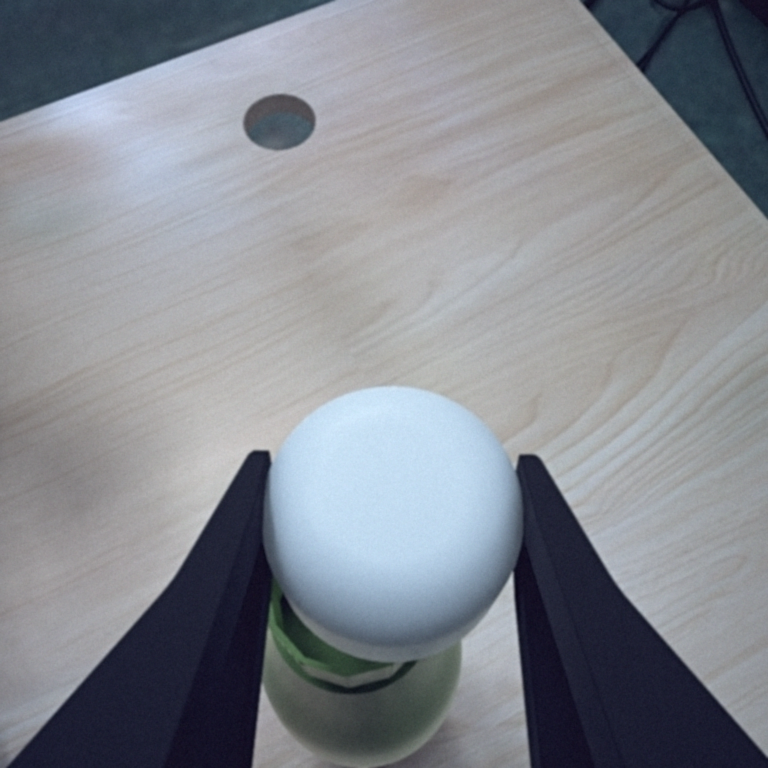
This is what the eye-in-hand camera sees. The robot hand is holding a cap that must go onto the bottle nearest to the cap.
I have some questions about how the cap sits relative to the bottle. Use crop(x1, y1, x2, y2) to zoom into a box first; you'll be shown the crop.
crop(230, 308, 690, 768)
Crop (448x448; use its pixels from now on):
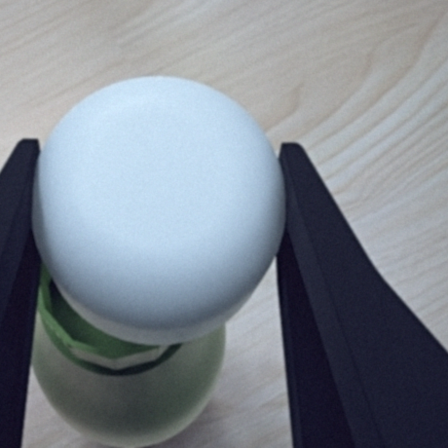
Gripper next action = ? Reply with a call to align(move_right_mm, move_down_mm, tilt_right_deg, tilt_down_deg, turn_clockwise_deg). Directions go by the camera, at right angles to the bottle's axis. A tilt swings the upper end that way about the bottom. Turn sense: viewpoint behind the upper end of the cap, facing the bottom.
align(-8.3, 2.7, 0, 0, 0)
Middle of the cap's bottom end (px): (156, 226)
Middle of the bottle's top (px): (116, 268)
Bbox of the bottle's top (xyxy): [30, 185, 200, 358]
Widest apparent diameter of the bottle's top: 173 px
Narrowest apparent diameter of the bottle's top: 167 px
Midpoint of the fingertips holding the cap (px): (159, 159)
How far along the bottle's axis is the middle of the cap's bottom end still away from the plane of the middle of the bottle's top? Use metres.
Can't tell exactly from nearly end-on: probably 0.011 to 0.030 m. A side view would help.
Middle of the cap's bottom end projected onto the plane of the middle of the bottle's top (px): (154, 256)
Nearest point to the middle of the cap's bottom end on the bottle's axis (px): (112, 240)
